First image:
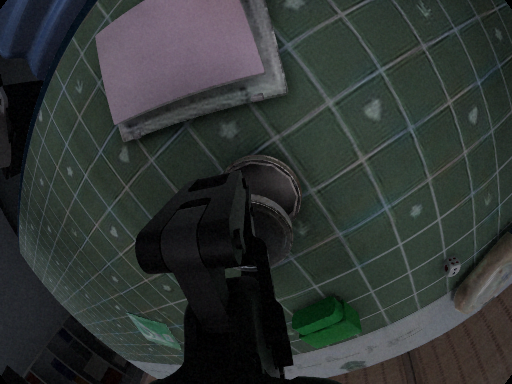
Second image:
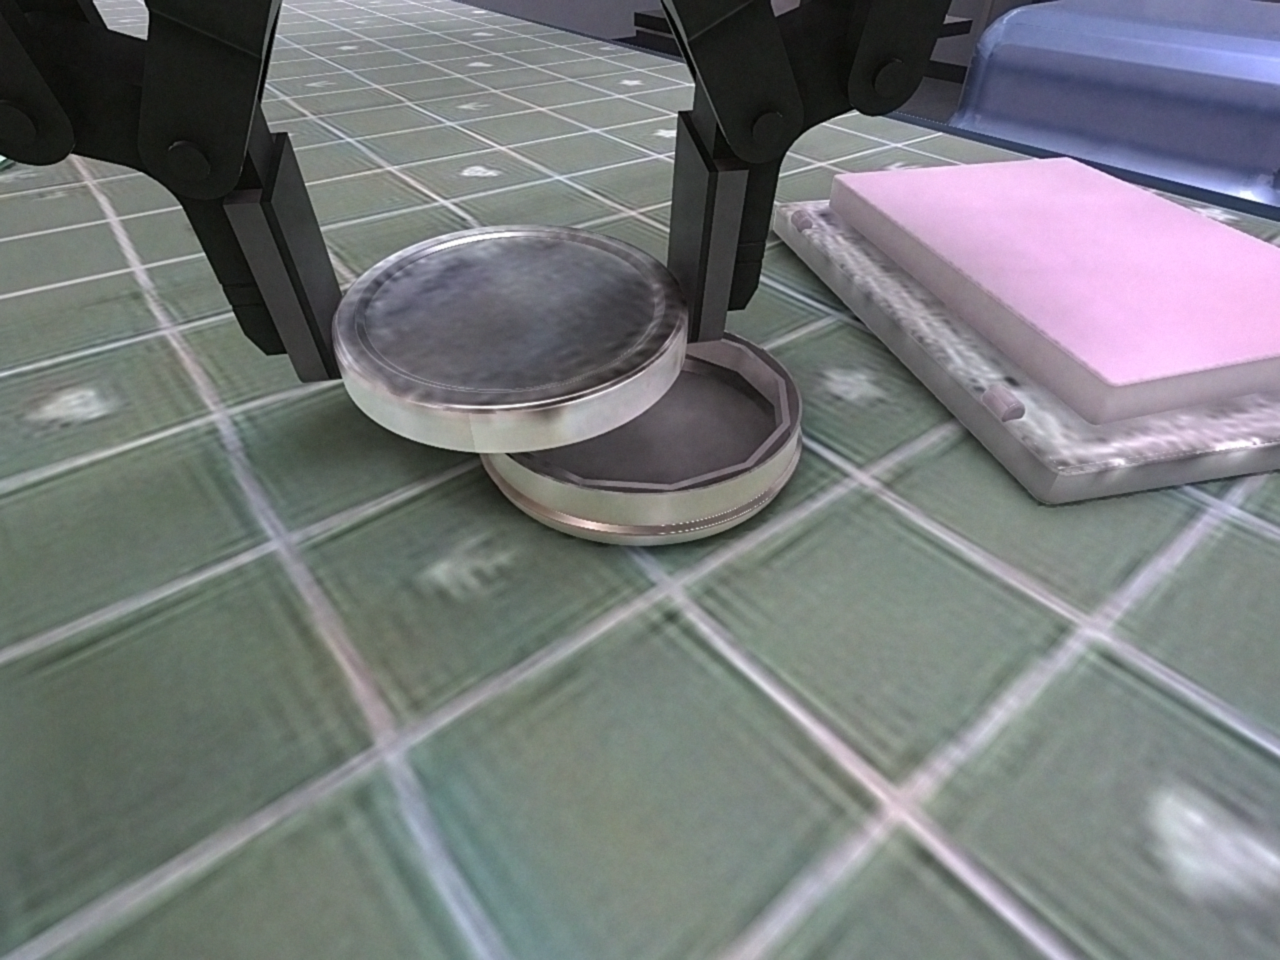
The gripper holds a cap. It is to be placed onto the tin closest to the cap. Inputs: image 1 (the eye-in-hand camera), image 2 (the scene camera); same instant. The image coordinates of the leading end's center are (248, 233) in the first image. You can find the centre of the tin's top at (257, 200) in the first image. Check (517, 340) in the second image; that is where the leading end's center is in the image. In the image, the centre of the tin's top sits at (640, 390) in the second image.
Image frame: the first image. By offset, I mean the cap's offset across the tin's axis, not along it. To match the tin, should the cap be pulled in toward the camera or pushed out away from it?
Pulled in
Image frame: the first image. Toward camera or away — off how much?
25.0 mm away from the camera.
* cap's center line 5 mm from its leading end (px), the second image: (515, 318)
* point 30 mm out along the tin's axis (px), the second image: (642, 244)
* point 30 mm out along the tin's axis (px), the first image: (250, 221)
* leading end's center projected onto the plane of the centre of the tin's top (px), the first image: (250, 227)
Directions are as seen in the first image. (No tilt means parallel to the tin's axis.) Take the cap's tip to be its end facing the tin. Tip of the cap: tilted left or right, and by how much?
Left by 4.4°
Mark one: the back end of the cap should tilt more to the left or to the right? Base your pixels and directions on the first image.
left
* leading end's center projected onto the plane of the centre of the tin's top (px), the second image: (521, 375)
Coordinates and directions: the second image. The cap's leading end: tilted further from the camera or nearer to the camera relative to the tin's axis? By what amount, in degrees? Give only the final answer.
further, 4.5°
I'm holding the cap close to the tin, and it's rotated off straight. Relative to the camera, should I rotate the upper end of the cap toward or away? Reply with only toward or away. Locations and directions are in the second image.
away
